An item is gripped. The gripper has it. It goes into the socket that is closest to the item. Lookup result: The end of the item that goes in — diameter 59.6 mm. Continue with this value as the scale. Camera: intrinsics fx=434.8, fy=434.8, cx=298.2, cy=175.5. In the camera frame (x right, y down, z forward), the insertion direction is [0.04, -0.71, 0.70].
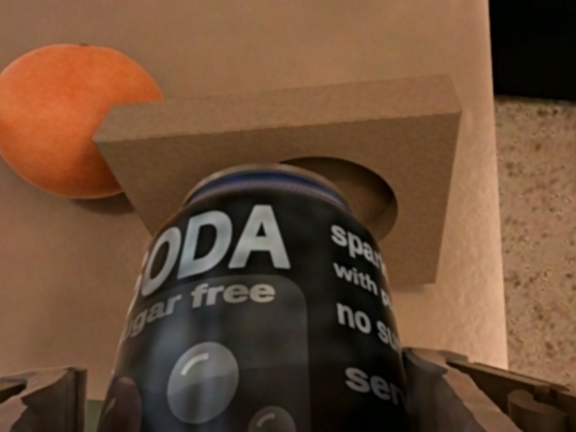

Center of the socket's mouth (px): (317, 214)
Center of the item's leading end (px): (268, 227)
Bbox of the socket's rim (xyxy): [238, 156, 397, 259]
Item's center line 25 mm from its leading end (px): (265, 298)
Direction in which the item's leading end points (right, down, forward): [-0.02, -0.68, 0.74]
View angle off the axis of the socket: 50°
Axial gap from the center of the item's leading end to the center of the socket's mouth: 24 mm
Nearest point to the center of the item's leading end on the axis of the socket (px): (316, 267)
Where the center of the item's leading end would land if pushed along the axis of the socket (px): (274, 174)
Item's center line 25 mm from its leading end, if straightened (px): (259, 300)
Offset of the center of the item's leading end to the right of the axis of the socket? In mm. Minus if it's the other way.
-17
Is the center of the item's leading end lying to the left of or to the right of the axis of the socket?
Left
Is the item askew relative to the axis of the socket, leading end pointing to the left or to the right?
Left
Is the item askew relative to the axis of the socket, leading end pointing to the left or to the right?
Left
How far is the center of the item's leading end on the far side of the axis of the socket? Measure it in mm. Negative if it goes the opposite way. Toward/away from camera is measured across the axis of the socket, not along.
-20
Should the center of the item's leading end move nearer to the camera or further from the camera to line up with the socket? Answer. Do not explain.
Further
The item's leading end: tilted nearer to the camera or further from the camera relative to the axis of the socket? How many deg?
3° further
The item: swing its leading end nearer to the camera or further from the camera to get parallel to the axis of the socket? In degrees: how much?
3° nearer
